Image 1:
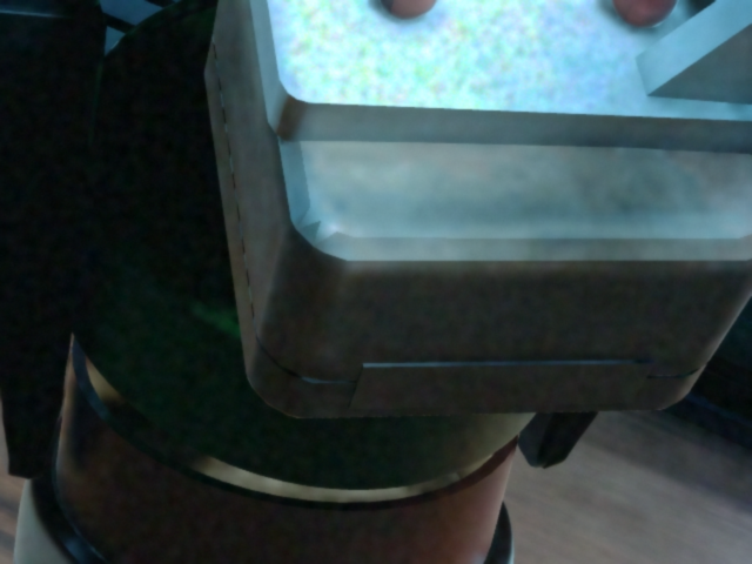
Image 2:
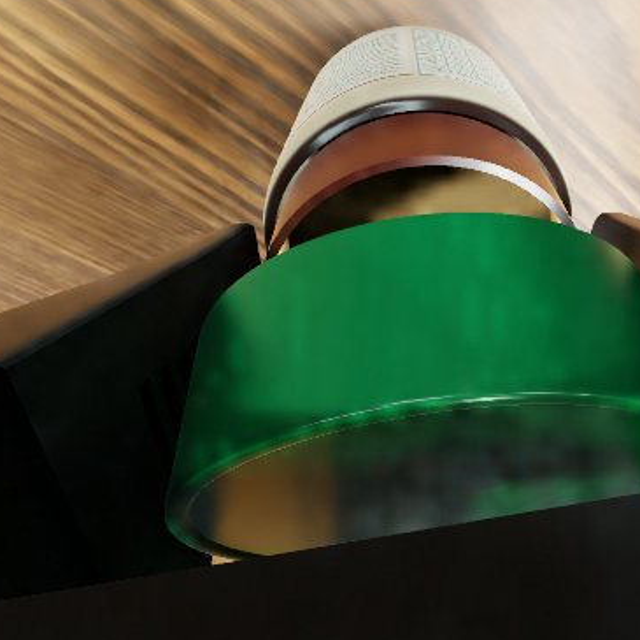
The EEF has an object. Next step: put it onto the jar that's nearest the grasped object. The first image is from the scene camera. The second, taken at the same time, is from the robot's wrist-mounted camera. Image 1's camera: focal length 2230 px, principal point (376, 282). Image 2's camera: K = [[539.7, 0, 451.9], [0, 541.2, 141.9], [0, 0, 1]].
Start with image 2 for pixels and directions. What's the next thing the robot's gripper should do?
Swing the object's rear end 18° toward the camera, pivoting on its leading end. Shift the object 2 mm away from the camera. Then guide it straight on.
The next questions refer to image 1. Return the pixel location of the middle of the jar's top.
(299, 373)
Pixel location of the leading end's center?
(312, 275)
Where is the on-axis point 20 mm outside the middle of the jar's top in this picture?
(326, 240)
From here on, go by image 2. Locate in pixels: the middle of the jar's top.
(429, 304)
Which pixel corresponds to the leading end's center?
(433, 351)
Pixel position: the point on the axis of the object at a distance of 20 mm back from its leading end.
(447, 501)
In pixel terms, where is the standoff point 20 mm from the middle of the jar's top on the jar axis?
(438, 398)
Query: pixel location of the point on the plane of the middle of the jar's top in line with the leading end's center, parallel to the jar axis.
(427, 293)
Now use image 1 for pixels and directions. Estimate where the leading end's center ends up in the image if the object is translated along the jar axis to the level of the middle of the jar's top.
(294, 363)
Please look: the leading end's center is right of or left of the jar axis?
Left
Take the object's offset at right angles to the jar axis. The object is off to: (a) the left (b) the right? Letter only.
a
